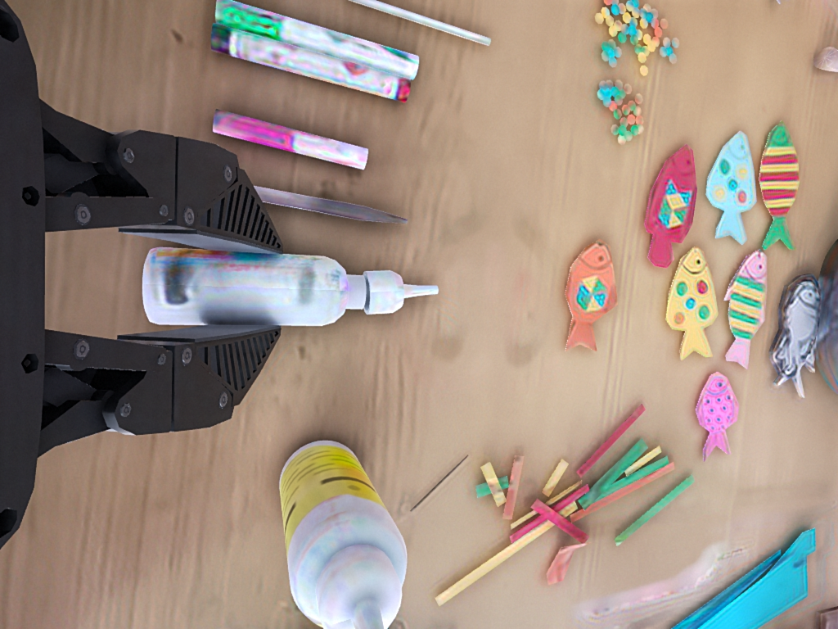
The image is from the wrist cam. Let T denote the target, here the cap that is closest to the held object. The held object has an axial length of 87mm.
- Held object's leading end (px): (362, 292)
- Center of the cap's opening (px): (365, 292)
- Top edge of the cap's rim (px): (365, 274)
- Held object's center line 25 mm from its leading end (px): (306, 290)
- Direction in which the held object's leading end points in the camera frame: [0.94, 0.01, 0.34]
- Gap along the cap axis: 1.7 mm
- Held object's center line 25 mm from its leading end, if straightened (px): (306, 294)
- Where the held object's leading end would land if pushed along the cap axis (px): (365, 292)
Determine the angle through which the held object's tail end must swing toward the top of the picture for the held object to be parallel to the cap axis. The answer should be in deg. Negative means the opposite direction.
-4
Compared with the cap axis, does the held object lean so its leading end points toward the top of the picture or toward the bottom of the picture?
Down
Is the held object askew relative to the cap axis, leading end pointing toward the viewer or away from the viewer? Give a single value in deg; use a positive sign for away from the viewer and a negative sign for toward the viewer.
1
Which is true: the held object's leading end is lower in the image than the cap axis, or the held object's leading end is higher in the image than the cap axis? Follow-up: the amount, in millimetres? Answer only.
0.3 mm higher
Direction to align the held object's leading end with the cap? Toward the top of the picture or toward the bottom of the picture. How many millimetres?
0.3 mm down
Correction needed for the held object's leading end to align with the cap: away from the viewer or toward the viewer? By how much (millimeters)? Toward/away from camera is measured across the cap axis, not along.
0.1 mm toward
